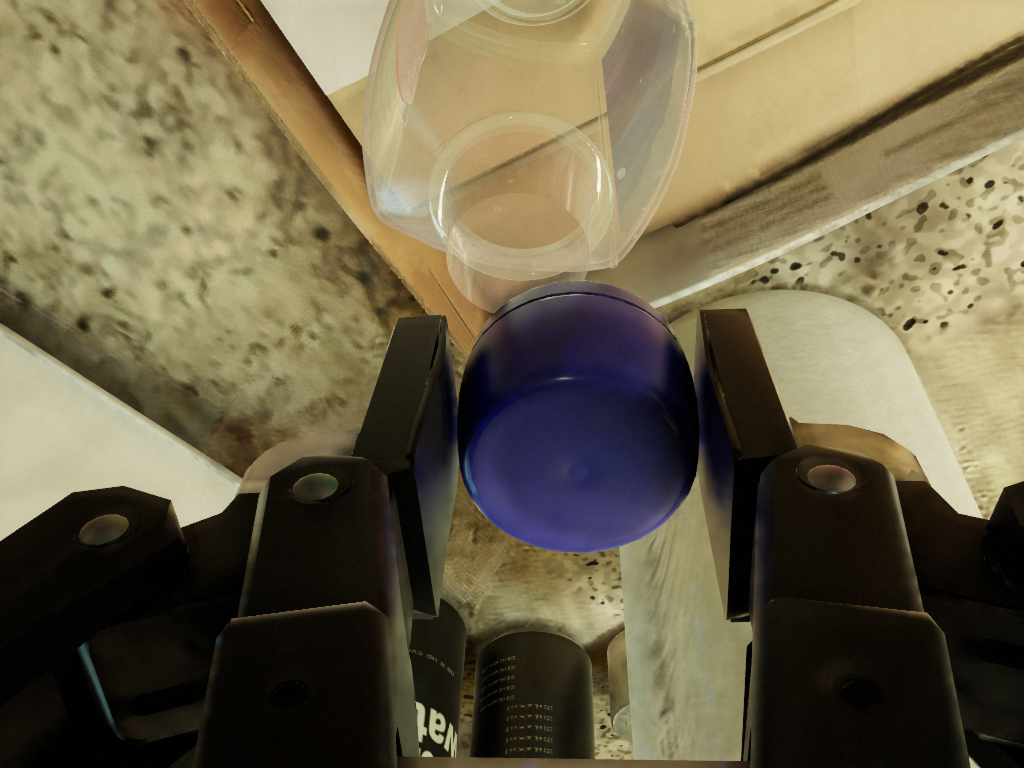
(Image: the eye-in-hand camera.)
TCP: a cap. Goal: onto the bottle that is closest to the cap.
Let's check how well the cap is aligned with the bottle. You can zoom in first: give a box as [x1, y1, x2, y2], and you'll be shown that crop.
[260, 60, 700, 500]
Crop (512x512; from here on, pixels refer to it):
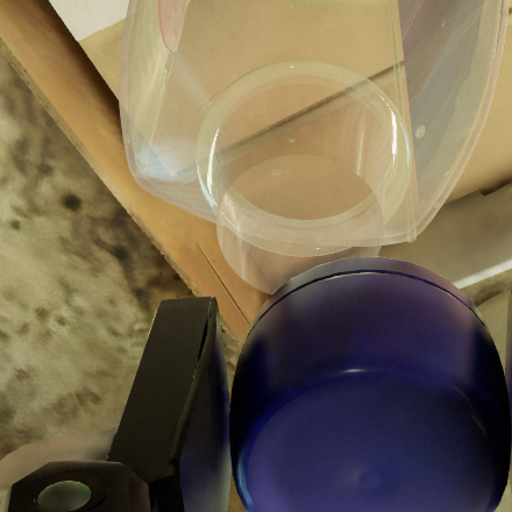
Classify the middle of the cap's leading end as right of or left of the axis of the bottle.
Right
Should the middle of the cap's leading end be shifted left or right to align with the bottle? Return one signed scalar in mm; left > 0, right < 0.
8.7
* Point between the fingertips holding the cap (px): x=369, y=359
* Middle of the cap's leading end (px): x=367, y=363
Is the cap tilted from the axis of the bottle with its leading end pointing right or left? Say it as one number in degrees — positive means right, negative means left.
0
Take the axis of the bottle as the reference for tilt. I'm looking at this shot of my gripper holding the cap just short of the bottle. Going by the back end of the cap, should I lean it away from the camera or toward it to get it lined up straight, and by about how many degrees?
Away from the camera, 5°
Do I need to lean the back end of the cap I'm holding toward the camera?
No.
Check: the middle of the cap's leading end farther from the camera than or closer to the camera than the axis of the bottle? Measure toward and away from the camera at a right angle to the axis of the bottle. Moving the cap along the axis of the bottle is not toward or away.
Farther
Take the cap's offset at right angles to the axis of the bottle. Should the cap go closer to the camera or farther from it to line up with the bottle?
Closer
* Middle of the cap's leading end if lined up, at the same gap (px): x=294, y=345
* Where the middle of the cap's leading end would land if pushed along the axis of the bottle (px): x=363, y=247
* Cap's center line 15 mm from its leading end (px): x=369, y=440
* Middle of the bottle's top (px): x=300, y=231
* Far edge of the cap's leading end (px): x=364, y=462
